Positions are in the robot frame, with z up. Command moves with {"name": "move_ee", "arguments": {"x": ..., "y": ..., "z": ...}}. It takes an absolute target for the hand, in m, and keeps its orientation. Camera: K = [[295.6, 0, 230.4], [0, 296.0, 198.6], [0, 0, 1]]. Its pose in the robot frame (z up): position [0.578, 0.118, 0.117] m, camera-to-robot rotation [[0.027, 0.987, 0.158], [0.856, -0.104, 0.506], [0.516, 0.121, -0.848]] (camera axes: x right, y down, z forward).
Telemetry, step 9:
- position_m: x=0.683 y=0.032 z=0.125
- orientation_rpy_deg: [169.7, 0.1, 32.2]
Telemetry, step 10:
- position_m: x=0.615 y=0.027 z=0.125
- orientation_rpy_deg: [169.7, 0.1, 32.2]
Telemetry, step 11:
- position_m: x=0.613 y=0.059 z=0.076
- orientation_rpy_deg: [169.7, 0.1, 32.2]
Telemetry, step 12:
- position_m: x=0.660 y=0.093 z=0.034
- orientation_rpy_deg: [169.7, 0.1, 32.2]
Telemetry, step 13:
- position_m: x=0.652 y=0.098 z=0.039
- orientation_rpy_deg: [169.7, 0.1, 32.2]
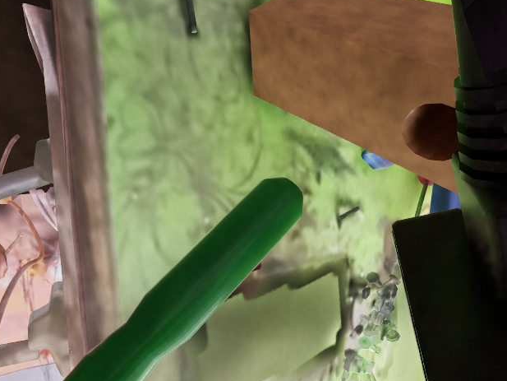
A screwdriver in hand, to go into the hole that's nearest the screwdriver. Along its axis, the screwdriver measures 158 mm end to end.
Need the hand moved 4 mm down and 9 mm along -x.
{"name": "move_ee", "arguments": {"x": 0.643, "y": 0.098, "z": 0.035}}

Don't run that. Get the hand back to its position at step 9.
{"name": "move_ee", "arguments": {"x": 0.683, "y": 0.032, "z": 0.125}}

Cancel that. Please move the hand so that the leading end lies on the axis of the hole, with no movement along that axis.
{"name": "move_ee", "arguments": {"x": 0.654, "y": 0.099, "z": 0.064}}

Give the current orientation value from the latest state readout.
[169.7, 0.1, 32.2]
